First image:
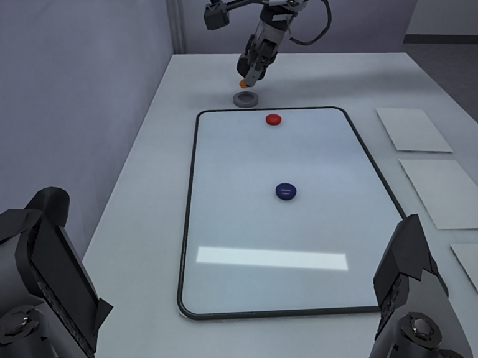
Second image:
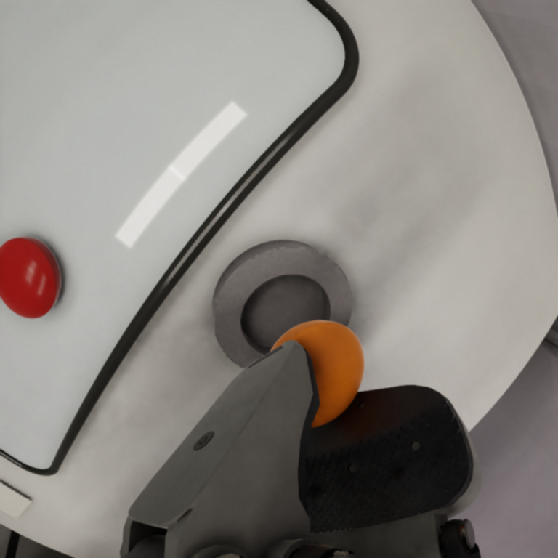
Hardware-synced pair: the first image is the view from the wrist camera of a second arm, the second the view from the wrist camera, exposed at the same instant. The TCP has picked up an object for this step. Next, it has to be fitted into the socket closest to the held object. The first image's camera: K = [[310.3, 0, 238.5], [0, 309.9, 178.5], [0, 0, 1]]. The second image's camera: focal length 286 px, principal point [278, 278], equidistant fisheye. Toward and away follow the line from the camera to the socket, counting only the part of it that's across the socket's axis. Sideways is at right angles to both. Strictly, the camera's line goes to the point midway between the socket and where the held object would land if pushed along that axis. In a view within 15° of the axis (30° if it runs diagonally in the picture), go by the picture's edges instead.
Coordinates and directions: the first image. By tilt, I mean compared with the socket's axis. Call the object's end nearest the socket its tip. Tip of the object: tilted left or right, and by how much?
Right by 20.6°
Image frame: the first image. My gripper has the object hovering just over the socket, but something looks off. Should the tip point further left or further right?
Further left.
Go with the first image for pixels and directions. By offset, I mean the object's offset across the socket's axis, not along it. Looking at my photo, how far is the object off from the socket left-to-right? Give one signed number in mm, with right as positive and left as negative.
+2.3 mm
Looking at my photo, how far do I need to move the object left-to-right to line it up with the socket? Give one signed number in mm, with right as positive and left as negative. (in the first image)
-2.3 mm
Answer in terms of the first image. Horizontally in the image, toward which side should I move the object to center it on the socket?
The left.
